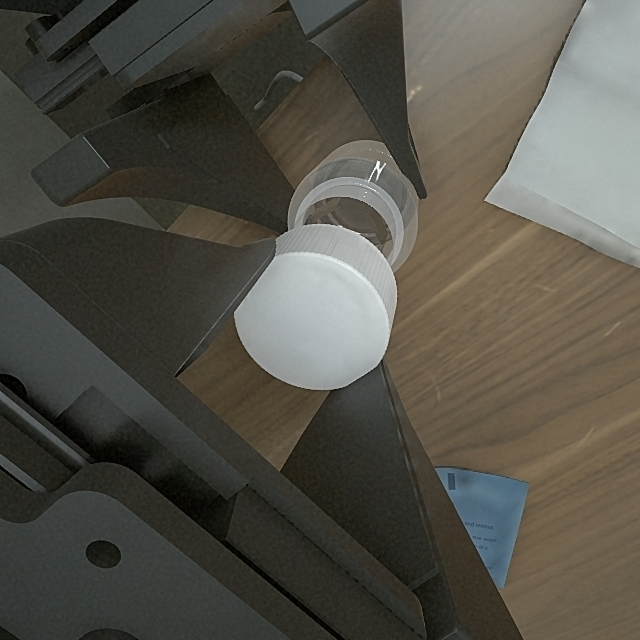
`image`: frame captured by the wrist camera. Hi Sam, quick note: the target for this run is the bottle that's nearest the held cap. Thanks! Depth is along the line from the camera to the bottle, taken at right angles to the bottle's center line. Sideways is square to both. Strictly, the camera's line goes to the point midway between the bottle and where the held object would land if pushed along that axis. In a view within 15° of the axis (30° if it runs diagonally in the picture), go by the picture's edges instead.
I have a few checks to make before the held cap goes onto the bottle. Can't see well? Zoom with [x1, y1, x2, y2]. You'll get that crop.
[240, 160, 460, 380]
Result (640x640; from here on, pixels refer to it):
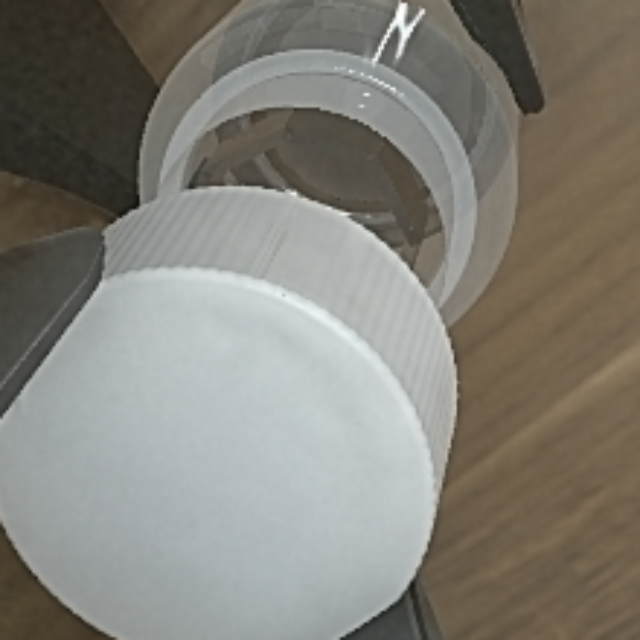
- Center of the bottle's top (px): (297, 251)
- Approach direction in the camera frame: [0.17, -0.43, 0.89]
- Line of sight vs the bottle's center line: 19.4°
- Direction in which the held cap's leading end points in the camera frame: [0.21, -0.50, 0.84]
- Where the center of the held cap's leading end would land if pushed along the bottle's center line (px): (296, 268)
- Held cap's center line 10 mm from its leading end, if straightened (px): (228, 429)
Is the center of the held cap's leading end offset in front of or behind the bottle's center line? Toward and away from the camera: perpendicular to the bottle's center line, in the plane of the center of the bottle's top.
Behind
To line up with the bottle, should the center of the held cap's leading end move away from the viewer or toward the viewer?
Toward
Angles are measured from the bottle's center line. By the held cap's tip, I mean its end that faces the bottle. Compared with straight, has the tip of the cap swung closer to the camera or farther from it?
closer
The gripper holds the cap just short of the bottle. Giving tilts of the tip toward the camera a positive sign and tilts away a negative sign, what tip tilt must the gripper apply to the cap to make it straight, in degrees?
-5.2°
